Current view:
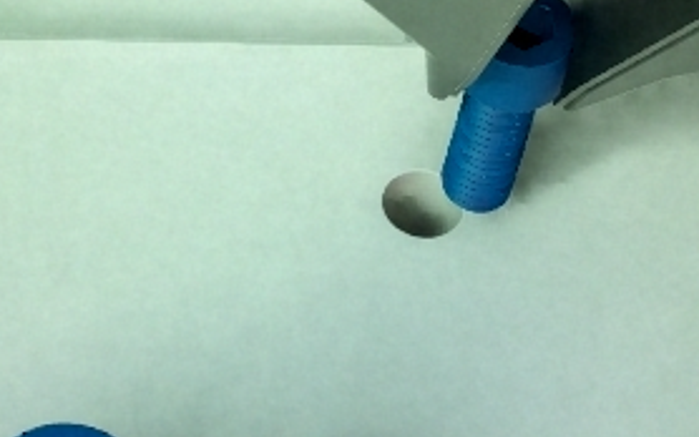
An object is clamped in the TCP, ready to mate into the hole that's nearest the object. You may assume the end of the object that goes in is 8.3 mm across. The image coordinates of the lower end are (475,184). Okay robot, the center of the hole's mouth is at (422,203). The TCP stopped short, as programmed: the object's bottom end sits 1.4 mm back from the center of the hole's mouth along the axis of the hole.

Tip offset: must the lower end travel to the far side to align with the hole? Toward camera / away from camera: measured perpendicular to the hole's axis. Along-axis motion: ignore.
no
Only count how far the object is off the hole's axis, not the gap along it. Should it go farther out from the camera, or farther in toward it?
Farther in toward the camera, 3.3 mm.
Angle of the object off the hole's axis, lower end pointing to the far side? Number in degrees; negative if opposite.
-4
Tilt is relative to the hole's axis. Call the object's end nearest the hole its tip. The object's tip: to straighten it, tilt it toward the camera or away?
Away, by 4°.
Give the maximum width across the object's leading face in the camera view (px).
73 px
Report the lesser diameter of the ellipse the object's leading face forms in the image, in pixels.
55 px
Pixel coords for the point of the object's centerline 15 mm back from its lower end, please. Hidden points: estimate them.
(498,99)
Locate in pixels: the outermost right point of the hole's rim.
(462,212)
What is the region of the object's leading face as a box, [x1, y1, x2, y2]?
[439, 155, 511, 213]
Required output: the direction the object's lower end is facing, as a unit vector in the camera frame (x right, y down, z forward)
[-0.11, 0.66, 0.74]
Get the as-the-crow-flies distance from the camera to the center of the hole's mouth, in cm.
47.2 cm
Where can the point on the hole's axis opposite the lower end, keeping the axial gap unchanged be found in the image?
(424,196)
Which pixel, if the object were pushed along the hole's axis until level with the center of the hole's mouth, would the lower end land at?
(473,191)
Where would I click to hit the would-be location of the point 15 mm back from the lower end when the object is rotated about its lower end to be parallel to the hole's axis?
(495,106)
